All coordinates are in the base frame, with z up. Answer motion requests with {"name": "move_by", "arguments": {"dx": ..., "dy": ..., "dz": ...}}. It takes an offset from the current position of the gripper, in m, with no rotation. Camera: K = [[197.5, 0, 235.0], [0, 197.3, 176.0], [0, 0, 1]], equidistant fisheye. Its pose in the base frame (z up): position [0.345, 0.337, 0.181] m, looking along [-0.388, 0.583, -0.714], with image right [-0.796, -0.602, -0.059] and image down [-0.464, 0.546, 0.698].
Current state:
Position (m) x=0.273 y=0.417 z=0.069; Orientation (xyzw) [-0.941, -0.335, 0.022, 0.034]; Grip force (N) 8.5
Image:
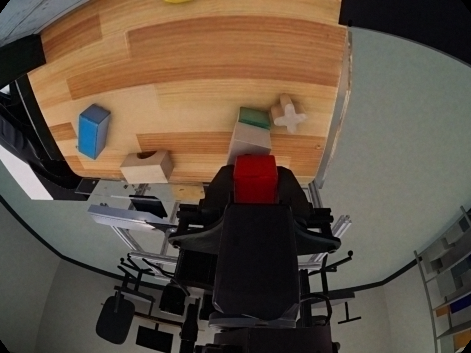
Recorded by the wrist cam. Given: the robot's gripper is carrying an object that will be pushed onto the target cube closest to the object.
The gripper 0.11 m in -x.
{"name": "move_by", "arguments": {"dx": -0.110, "dy": 0.000, "dz": 0.000}}
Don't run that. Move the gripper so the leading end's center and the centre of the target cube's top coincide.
{"name": "move_by", "arguments": {"dx": 0.010, "dy": -0.002, "dz": -0.005}}
